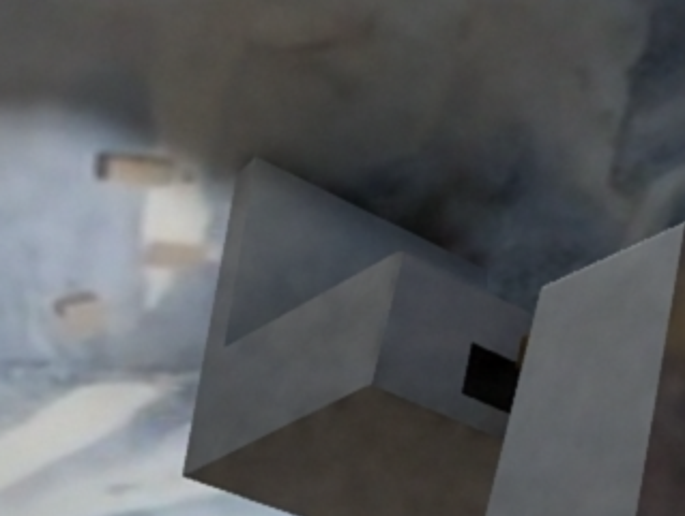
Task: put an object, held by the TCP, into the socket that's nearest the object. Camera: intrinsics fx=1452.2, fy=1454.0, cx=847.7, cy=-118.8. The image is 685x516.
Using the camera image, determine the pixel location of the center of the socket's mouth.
[507, 385]
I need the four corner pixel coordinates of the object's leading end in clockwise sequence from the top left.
[519, 337], [576, 364], [570, 397], [512, 370]
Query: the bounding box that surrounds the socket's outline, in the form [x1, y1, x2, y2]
[461, 341, 550, 428]
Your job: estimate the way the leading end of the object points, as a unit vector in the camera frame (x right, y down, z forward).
[-0.76, 0.44, 0.48]
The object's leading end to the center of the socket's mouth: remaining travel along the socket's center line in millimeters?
2.7 mm
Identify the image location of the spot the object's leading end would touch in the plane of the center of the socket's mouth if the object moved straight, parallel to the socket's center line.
[528, 375]
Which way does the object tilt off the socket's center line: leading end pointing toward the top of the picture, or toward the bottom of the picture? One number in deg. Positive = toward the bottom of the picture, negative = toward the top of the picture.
-1
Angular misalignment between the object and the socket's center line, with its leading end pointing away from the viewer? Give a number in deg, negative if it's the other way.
1
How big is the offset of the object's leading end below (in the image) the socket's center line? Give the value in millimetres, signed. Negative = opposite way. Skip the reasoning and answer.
-0.1
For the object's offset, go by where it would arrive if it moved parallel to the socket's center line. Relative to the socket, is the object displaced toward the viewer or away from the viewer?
Away from the viewer
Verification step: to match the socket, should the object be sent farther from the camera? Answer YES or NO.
NO
